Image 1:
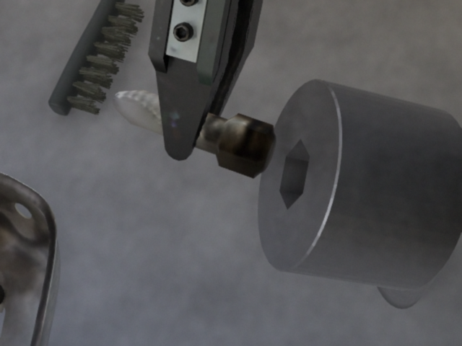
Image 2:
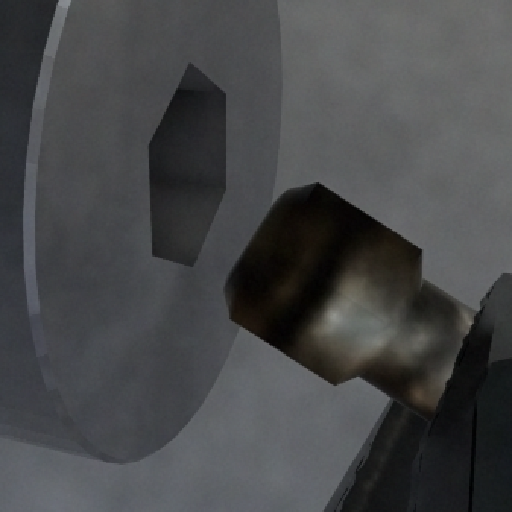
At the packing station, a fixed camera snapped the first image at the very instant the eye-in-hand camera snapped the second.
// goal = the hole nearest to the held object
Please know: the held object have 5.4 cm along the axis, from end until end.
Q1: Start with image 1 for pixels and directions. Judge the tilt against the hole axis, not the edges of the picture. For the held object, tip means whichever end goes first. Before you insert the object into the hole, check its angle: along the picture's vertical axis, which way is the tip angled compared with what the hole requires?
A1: Down
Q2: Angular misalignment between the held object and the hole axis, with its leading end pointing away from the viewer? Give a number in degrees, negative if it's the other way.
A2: -29
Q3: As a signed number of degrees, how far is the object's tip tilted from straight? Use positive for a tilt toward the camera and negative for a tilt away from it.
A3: +29°
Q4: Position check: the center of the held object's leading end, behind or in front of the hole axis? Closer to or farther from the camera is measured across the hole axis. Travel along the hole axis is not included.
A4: behind
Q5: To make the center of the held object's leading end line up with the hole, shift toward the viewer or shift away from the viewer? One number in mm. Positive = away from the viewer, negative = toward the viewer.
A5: -3.6
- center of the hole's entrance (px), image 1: (294, 174)
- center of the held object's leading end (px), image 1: (270, 154)
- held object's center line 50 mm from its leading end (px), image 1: (127, 103)
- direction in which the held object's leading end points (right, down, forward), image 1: [0.92, 0.33, -0.19]
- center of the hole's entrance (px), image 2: (191, 169)
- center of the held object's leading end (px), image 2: (251, 237)
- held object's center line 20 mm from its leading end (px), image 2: (418, 344)
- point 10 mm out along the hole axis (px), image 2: (284, 182)
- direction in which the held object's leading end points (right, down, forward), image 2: [-0.84, -0.54, -0.03]
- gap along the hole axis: 7.5 mm
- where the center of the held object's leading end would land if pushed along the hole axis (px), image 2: (182, 226)
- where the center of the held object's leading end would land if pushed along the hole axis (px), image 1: (292, 158)
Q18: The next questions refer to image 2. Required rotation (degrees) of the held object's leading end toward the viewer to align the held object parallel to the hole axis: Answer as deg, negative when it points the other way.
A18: -17
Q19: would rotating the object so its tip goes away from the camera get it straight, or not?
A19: yes
